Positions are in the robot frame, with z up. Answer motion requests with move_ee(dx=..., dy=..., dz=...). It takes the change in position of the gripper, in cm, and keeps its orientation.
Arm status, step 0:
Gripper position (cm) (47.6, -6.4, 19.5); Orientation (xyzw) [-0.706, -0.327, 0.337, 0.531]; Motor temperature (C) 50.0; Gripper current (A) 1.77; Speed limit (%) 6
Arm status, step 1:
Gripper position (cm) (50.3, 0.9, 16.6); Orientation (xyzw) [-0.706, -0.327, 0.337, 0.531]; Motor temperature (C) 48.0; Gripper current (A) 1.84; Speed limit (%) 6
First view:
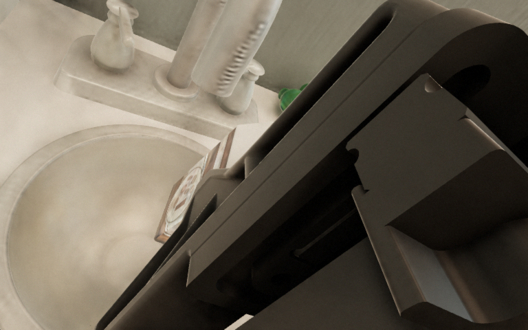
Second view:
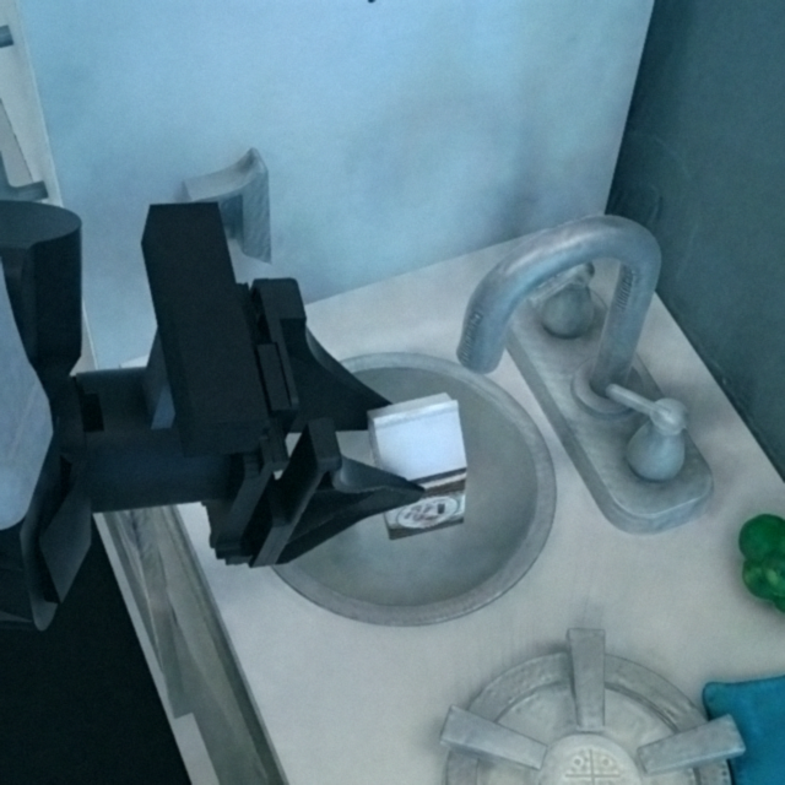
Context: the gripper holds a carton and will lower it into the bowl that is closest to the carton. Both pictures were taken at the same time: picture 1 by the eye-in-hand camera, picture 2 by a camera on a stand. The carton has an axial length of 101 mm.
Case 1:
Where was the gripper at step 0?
(47.6, -6.4, 19.5)

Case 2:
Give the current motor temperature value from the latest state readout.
48.0 C

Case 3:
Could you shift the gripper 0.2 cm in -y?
move_ee(dx=0.0, dy=-0.2, dz=0.0)

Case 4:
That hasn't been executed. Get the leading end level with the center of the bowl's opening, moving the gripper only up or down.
move_ee(dx=0.0, dy=0.0, dz=-1.2)
